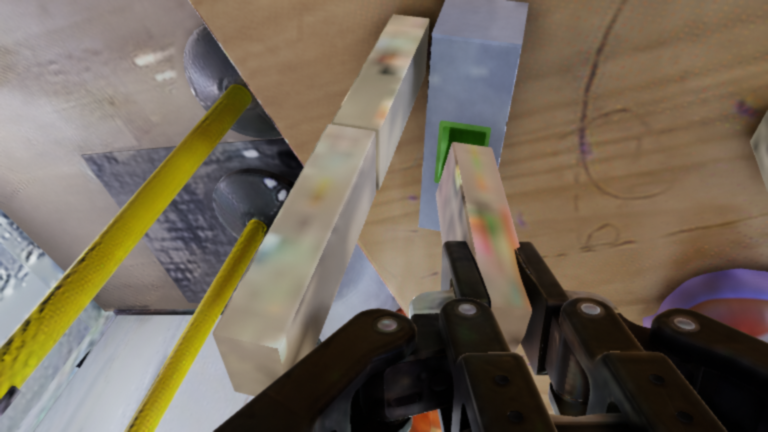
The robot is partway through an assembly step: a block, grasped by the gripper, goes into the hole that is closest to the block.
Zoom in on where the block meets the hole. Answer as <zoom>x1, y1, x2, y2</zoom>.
<zoom>310, 80, 540, 310</zoom>
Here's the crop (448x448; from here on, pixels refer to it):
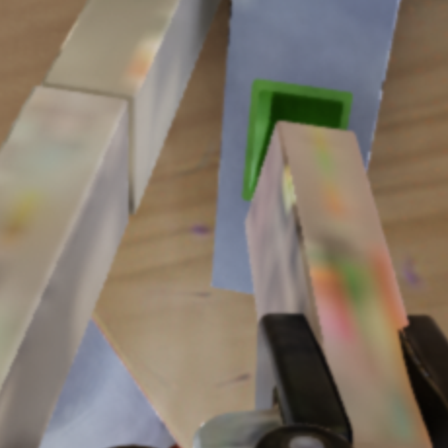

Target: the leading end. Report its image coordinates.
[297, 178]

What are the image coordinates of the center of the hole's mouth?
[294, 149]

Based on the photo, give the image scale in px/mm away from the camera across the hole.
4.0

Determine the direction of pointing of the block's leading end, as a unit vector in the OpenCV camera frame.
[0.00, -0.66, 0.75]

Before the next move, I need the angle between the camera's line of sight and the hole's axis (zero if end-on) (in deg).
38

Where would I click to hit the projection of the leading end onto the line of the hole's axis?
[285, 185]

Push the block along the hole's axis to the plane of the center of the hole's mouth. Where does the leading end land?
[306, 142]

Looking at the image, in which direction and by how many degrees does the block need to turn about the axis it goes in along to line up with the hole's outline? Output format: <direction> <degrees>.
counterclockwise 10

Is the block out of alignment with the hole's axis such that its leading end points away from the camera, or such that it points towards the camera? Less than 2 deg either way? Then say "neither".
Away

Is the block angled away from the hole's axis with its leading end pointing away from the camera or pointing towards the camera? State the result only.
Away

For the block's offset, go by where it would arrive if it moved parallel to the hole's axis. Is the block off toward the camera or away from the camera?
toward the camera

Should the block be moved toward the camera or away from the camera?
away from the camera

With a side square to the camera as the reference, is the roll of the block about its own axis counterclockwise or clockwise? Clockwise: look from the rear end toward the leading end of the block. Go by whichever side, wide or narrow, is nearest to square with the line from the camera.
Clockwise

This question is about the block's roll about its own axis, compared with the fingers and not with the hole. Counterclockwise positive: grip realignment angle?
+9°

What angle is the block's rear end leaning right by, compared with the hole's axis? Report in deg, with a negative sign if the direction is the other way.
14

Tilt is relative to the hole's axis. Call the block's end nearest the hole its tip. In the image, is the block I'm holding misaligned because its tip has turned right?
No
